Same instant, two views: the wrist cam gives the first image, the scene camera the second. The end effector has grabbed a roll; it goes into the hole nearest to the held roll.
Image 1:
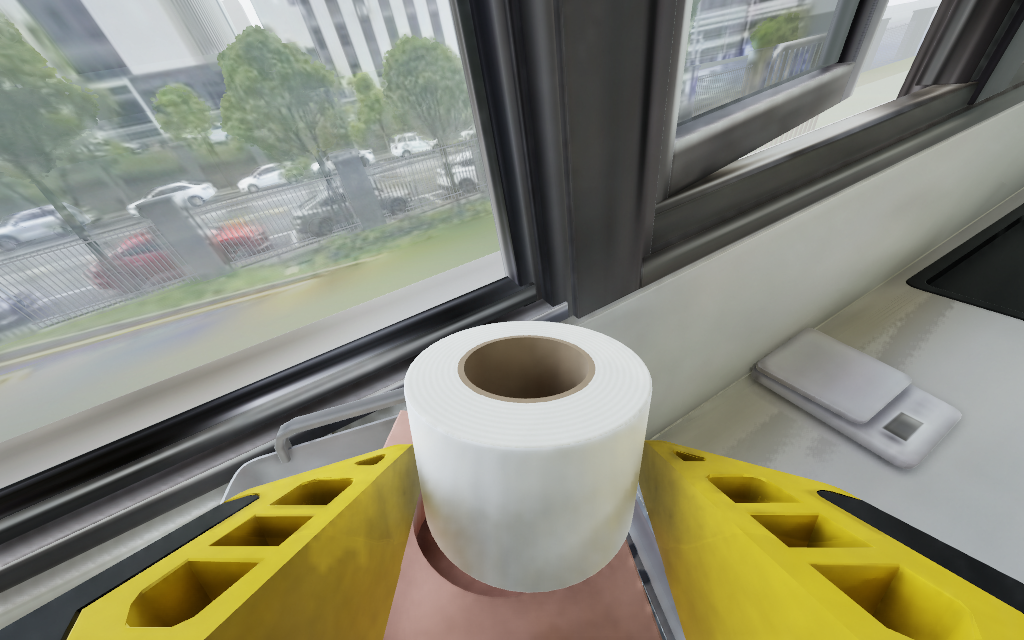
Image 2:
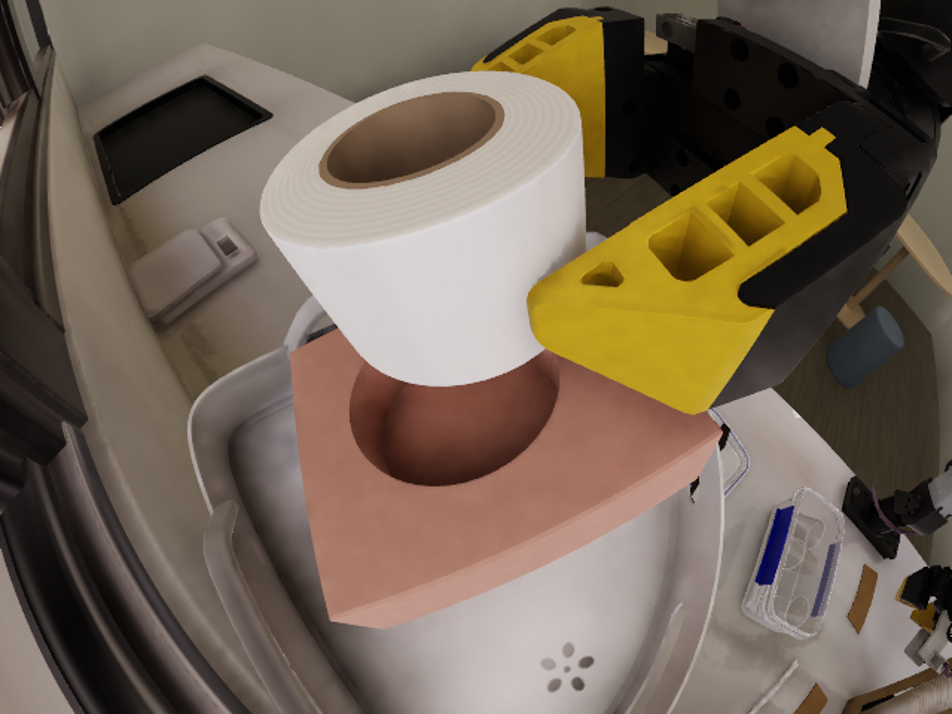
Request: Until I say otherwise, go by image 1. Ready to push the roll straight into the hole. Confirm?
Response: No. Tilt the roll's tail end 7° right, pivoting on its leading end. Move the roll 8.9 mm left and 13.3 mm away from the camera. Then slide it straight in.
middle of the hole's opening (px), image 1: (498,500)
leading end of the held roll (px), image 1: (527,478)
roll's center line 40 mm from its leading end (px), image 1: (525,368)
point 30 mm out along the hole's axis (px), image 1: (505,440)
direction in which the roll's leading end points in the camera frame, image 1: [0.03, 0.93, 0.36]
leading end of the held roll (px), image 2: (459,275)
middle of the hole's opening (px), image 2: (448,381)
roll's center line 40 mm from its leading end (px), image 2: (411,140)
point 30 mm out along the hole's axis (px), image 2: (412,310)
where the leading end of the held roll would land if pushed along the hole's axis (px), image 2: (483,345)
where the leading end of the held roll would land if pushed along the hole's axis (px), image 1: (517,538)
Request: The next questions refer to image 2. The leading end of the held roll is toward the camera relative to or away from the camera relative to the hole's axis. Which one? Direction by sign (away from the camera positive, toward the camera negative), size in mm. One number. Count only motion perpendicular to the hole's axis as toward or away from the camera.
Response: 7.7
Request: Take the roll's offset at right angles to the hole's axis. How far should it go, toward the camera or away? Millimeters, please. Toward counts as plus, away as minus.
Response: +7.7 mm
